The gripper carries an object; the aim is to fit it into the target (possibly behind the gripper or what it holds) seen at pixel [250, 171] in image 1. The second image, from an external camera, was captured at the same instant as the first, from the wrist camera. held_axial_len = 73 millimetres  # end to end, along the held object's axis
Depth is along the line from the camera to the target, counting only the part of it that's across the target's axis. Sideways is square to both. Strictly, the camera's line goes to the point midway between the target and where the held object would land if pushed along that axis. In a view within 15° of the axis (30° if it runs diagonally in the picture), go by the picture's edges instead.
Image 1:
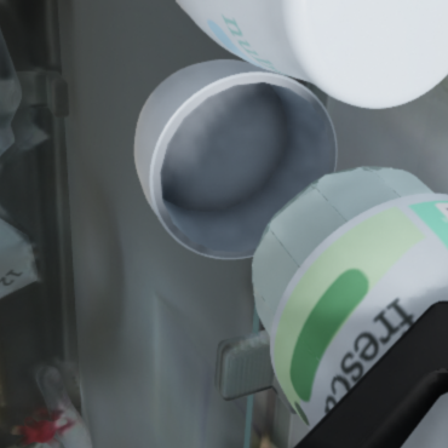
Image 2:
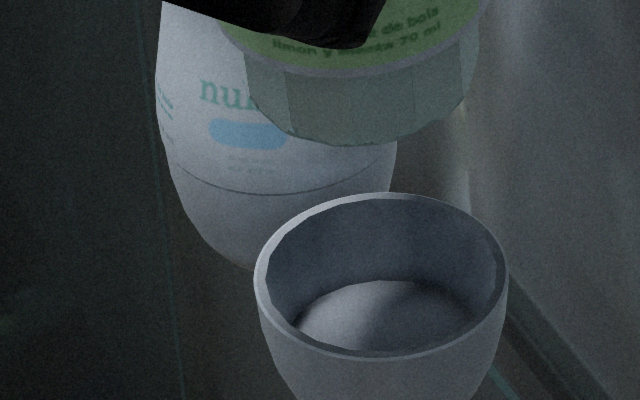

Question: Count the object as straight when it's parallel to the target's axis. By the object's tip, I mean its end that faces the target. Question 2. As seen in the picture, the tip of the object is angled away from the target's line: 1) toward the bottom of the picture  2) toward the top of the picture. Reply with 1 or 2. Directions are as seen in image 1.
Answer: 2
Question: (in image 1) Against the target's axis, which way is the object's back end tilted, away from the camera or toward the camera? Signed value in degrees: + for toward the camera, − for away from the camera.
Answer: 1
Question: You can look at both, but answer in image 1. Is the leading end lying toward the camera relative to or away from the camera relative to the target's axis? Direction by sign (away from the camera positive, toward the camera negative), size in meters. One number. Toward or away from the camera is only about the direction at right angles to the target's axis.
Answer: -0.0024
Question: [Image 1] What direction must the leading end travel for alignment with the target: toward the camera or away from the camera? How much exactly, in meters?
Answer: Away, 0.0024 m
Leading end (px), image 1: (349, 257)
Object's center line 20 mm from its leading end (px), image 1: (392, 308)
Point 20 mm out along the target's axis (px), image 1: (285, 203)
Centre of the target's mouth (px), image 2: (380, 272)
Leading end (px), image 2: (360, 67)
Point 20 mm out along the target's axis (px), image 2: (377, 198)
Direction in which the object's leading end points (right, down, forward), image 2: [0.09, 0.72, 0.69]
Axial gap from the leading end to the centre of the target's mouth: 0.0525 m
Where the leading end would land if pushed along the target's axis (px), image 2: (370, 268)
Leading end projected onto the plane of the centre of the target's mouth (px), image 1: (246, 165)
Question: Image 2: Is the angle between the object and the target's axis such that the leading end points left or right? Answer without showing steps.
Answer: Right
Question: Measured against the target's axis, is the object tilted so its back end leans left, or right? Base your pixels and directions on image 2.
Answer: Left
